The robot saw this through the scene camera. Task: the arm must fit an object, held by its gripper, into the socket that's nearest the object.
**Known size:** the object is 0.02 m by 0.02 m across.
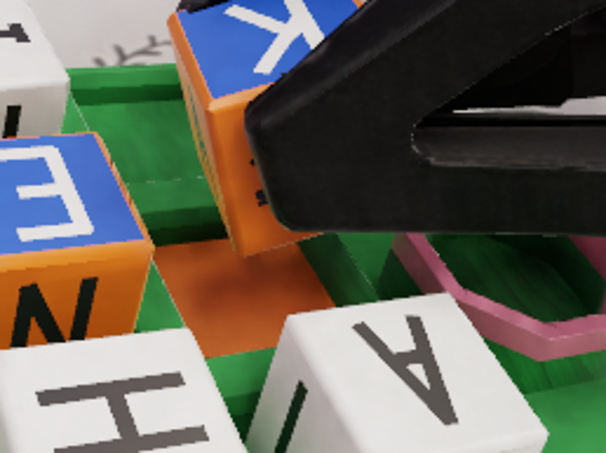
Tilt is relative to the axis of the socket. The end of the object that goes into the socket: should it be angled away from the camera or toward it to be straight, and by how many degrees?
Toward the camera, 6°
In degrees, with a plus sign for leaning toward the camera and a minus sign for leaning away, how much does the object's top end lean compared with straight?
+6°
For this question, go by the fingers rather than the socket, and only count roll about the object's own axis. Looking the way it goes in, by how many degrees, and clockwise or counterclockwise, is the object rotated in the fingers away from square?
It's rotated 6° clockwise away from square.
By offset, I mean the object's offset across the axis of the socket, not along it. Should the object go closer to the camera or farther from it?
Farther
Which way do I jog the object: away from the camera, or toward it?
away
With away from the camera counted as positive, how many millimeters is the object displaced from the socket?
-3 mm
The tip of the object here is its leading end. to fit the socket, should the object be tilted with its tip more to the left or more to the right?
left
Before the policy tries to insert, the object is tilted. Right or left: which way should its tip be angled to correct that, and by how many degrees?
Left, 22 degrees
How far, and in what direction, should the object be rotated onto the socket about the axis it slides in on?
9 degrees counterclockwise
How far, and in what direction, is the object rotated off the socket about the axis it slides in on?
9 degrees clockwise
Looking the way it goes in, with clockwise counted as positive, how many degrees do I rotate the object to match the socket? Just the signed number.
-9
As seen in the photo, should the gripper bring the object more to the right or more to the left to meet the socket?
It should bring it more to the left.
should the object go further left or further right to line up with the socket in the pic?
further left
